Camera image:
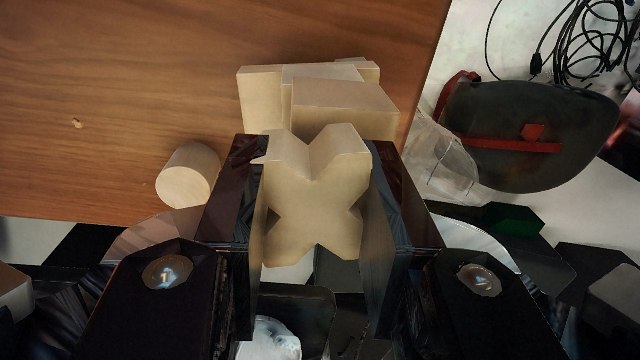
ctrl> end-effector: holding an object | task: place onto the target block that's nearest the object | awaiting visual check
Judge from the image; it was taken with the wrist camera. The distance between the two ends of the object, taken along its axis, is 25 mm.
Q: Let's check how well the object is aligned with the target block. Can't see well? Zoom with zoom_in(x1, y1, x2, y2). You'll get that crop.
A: zoom_in(170, 0, 450, 280)
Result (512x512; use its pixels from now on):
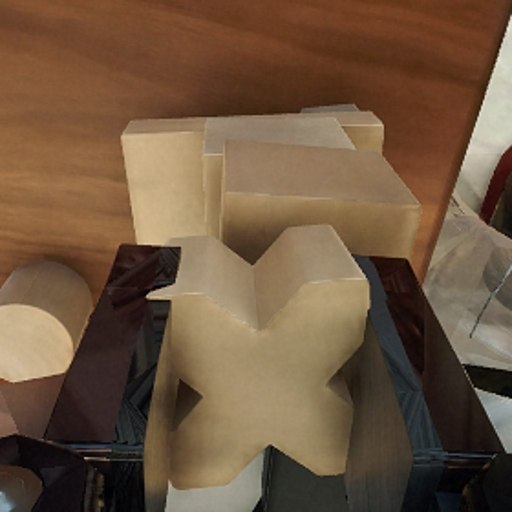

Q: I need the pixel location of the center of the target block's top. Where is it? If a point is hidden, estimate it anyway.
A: [313, 288]

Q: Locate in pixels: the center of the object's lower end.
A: [256, 310]

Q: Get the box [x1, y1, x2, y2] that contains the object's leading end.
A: [163, 222, 340, 390]

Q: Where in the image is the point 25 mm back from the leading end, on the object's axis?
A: [264, 391]

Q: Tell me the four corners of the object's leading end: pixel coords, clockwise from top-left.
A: [163, 238], [333, 222], [340, 375], [186, 390]

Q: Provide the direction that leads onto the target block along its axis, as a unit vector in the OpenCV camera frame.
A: [-0.07, -0.52, 0.85]

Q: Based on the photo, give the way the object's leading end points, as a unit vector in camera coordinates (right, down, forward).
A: [-0.06, -0.38, 0.92]

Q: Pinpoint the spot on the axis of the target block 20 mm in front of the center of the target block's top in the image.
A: [332, 361]

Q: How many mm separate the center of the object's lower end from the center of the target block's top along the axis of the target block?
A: 5.4 mm

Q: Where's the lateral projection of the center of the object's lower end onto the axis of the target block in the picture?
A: [317, 305]

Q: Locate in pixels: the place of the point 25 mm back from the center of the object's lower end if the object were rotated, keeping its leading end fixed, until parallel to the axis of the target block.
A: [266, 421]

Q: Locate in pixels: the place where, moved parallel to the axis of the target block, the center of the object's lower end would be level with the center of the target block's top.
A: [255, 293]

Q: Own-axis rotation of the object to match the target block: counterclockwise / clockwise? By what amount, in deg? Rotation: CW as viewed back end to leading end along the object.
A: clockwise, 9°

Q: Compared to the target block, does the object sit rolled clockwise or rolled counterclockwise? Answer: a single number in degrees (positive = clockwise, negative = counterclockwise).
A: -9

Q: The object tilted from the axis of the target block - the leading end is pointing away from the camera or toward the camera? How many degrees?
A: away, 9°

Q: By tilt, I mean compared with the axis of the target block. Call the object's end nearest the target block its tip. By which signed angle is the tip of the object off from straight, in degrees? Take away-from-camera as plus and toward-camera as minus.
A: +9°

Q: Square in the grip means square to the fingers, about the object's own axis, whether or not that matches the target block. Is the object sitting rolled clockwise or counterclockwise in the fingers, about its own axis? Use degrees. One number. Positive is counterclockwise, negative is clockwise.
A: 9

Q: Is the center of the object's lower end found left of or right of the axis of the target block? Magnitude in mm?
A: left, 8.9 mm

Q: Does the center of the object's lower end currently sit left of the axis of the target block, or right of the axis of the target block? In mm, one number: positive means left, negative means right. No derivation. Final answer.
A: 8.9
